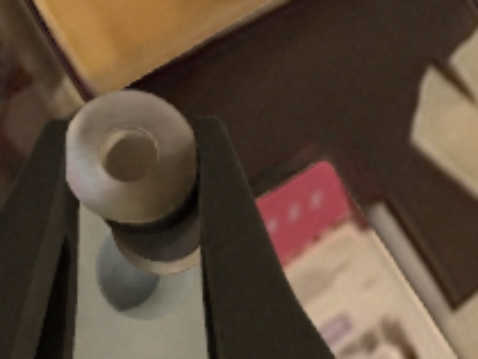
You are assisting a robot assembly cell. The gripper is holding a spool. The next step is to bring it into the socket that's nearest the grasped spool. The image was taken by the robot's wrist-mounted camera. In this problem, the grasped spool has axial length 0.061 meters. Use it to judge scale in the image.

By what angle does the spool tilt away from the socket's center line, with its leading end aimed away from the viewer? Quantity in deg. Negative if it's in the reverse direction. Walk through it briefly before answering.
Leading end at (164, 223)
50 mm back along its center line: (134, 174)
If it were straight, that would be at (272, 217)
The difference has a component of 127.6 px toward the viewer
At about 6.66 px/mm, that's 127.6 / 6.66 = 19.2 mm
Its back end leans asin(19.2 / 50) = 23° that way, so its leading end points away from the viewer
Final answer: 23

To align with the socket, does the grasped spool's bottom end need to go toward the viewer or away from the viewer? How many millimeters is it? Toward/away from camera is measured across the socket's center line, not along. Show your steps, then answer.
Leading end at (164, 223), socket at (145, 267)
Gap along the axis ≈ 35.3 mm
Pushed straight in, it lands at (117, 226)
Its miss has a component of 28.2 px toward the viewer
Scale that way ≈ 4.13 px/mm
Offset = 28.2 / 4.13 = 6.8 mm
Final answer: away, 6.8 mm

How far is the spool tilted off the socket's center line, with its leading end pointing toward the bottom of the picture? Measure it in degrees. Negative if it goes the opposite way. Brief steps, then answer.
Leading end at (164, 223)
50 mm back along its center line: (134, 174)
If it were straight, that would be at (272, 217)
The difference has a component of 38.8 px toward the top of the picture
At about 7.24 px/mm, that's 38.8 / 7.24 = 5.4 mm
Its back end leans asin(5.4 / 50) = 6° that way, so its leading end points toward the bottom of the picture
Final answer: 6

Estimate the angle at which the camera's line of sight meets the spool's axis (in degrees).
9°

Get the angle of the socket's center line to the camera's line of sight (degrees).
17°

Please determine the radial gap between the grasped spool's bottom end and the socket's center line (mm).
11.3 mm
